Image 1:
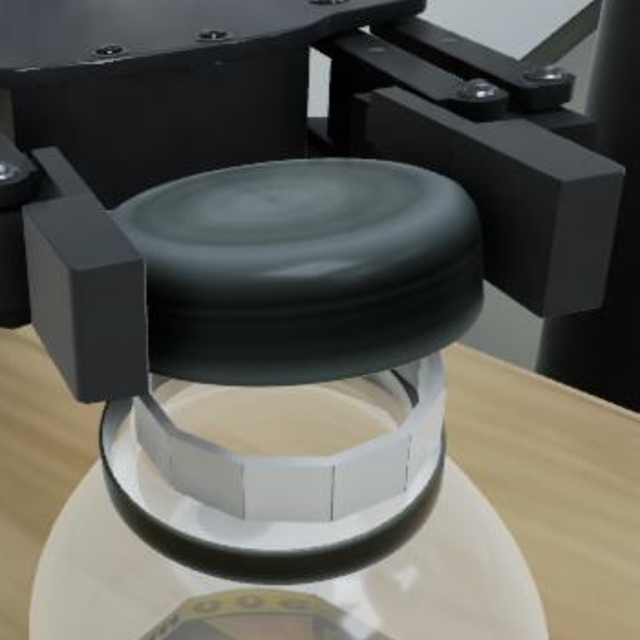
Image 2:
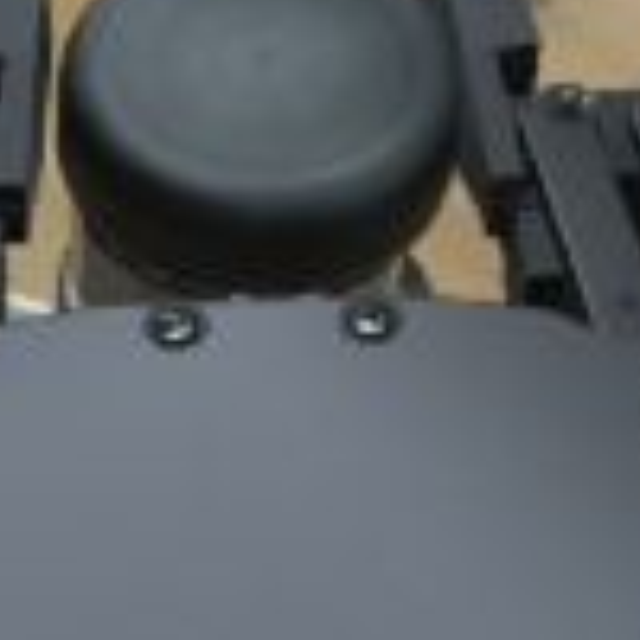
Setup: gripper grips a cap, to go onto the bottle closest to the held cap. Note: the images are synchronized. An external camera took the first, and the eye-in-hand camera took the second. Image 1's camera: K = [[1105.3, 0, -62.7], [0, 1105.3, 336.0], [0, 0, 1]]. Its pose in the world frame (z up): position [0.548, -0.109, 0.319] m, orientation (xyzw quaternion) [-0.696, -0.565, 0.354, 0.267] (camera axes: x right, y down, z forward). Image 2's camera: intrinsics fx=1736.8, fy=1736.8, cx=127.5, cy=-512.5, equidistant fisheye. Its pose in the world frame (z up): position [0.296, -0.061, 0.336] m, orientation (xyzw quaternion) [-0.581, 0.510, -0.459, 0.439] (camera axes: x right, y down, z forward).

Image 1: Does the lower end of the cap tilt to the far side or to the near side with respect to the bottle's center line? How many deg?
17 degrees to the near side

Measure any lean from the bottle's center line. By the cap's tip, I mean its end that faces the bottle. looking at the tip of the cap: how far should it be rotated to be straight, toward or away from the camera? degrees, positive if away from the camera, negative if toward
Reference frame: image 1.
+17°

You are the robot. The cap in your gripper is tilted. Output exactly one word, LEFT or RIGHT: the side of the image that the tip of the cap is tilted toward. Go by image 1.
RIGHT

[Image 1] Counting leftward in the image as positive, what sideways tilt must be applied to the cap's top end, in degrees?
-4°
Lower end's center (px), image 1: x=279, y=310
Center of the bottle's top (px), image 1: x=281, y=360
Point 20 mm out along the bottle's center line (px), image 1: x=280, y=218
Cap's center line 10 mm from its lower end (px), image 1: x=273, y=226
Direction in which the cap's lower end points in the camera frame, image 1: [0.18, 0.92, 0.35]
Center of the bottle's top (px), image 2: x=243, y=206
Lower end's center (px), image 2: x=255, y=142
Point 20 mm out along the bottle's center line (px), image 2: x=266, y=45
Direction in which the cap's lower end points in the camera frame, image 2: [-0.03, 0.88, 0.47]
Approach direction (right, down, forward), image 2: [-0.09, 0.98, 0.19]
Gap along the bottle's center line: 8.0 mm
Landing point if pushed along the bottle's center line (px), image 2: x=246, y=204
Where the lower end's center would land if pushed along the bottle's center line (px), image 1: x=279, y=363

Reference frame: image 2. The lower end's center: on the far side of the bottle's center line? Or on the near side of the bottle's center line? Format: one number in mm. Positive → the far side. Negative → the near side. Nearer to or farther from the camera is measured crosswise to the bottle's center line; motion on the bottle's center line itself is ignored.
0.5
